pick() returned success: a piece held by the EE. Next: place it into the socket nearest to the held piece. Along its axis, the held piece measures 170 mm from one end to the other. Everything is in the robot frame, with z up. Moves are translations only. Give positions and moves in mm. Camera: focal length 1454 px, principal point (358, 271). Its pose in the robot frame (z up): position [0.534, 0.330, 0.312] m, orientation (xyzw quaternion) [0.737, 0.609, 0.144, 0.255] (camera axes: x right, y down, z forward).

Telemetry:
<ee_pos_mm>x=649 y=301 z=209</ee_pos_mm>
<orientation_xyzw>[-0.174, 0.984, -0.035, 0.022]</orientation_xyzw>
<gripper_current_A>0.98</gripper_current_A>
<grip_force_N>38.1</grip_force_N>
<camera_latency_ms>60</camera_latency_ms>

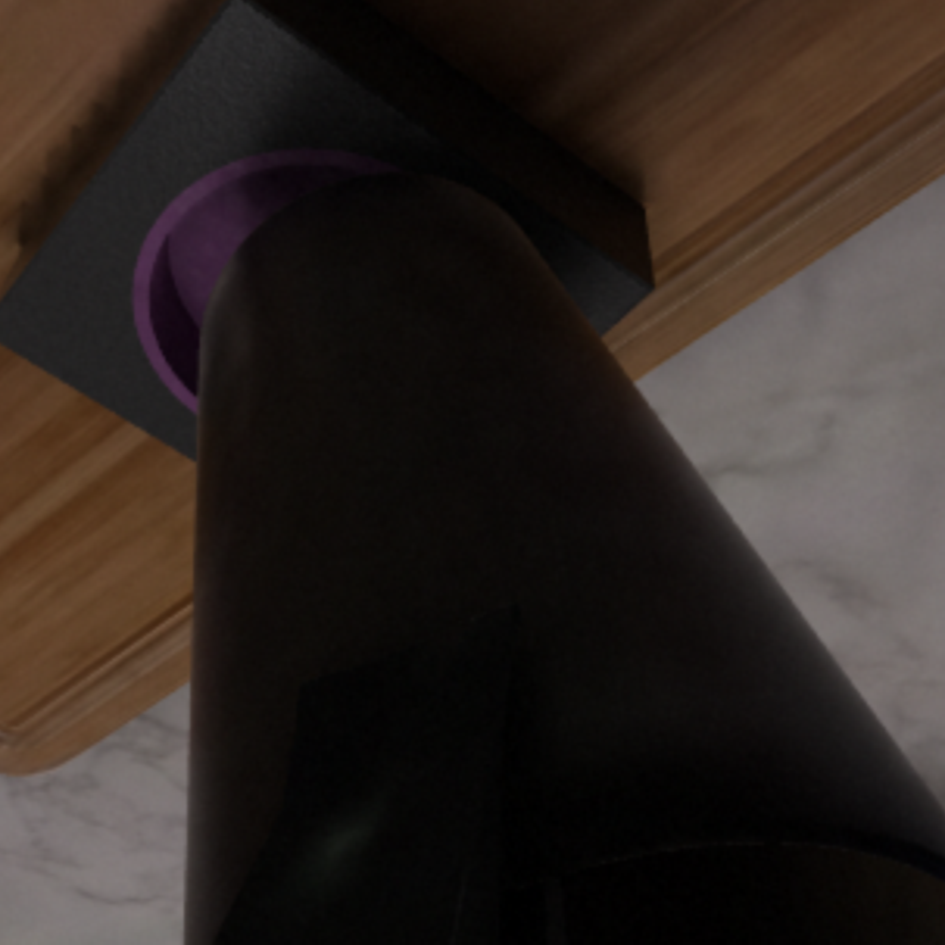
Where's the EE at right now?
x=649 y=301 z=209
